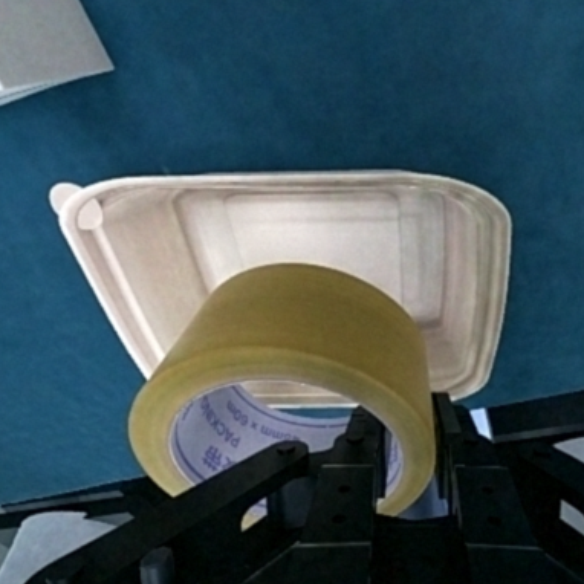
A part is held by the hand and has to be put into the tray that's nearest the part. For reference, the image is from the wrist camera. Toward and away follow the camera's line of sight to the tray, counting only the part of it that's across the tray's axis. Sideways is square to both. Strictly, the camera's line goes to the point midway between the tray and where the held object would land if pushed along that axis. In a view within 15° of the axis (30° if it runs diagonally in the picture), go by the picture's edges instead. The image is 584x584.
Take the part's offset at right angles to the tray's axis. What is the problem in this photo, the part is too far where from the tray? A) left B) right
B
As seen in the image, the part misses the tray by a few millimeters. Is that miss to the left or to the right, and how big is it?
To the right, 9.7 mm
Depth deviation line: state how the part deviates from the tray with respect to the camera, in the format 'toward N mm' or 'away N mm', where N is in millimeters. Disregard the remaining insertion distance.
away 7.0 mm
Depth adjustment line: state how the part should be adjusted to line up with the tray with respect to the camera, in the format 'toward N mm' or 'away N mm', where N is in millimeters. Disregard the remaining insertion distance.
toward 7.0 mm
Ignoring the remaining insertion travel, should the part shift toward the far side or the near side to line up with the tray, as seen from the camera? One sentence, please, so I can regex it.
It should shift toward the near side.
